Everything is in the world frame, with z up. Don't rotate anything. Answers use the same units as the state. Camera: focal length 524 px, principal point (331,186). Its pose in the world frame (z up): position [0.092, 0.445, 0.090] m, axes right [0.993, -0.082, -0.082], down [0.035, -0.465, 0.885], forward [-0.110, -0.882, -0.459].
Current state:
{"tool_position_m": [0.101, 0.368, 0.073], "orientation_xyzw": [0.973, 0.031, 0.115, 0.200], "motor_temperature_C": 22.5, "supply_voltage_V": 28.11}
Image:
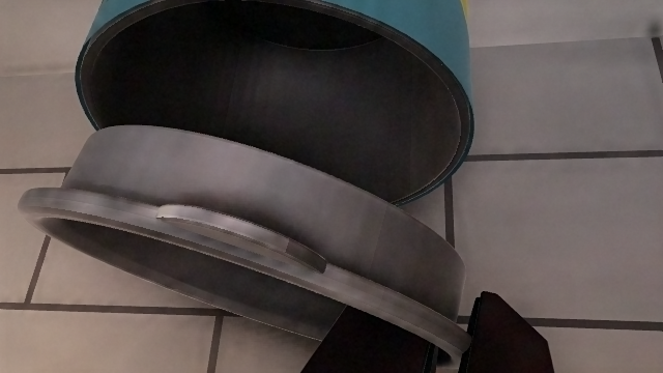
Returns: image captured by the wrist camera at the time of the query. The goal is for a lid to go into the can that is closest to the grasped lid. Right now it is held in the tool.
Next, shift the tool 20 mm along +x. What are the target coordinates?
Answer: [0.121, 0.368, 0.073]
